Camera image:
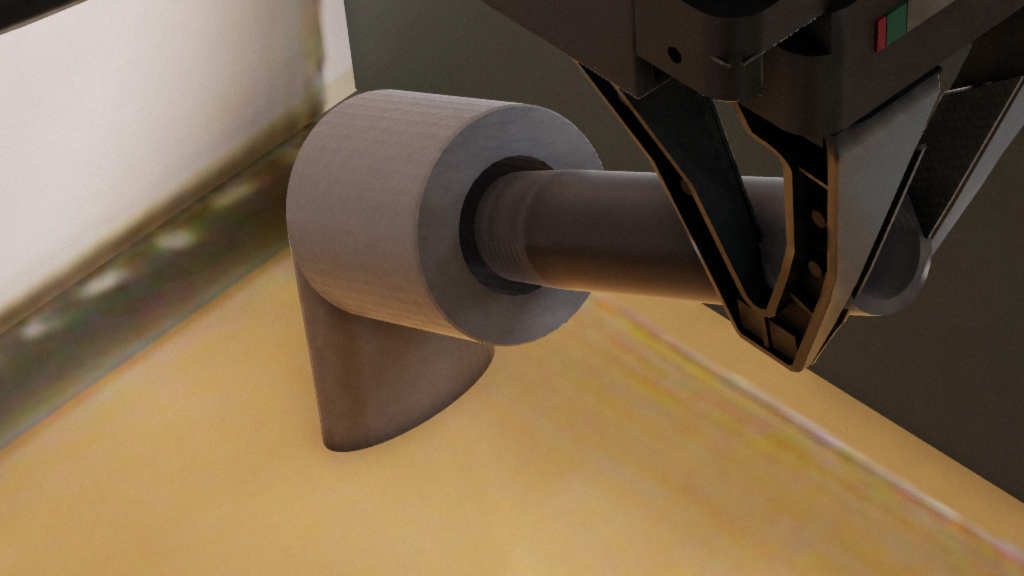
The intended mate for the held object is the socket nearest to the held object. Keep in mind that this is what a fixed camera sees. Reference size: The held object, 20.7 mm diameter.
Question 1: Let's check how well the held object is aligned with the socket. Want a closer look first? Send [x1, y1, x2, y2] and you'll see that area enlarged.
[370, 50, 770, 450]
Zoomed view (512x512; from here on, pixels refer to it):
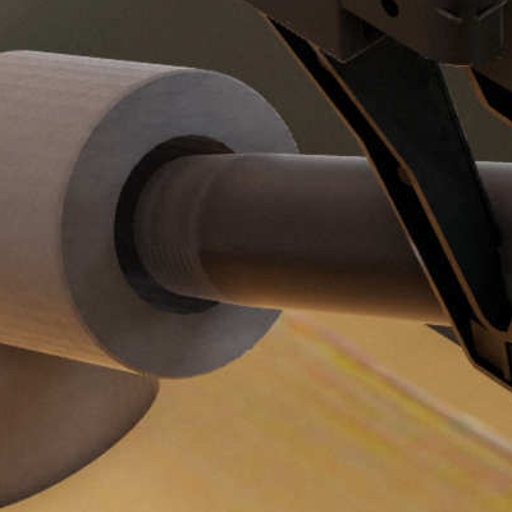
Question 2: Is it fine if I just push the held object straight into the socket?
Not yet. Swing the held object's rear end 3 degrees toward the bottom of the picture and 2 degrees away from the viewer, pivoting on its leading end. Then guide it straight in.
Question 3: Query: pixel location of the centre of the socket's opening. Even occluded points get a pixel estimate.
(188, 225)
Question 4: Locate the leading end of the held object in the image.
(192, 225)
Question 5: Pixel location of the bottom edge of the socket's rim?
(173, 314)
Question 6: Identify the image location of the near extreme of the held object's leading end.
(133, 216)
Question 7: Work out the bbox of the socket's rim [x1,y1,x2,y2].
[113, 134, 260, 314]
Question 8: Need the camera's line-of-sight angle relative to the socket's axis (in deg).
36
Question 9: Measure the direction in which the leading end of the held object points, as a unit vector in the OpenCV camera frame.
[-0.56, -0.06, 0.83]
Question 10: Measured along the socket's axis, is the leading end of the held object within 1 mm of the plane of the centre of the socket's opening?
yes
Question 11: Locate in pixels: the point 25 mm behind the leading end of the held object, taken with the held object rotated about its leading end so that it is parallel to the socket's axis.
(302, 243)
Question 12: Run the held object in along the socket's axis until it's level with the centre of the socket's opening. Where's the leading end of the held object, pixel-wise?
(188, 225)
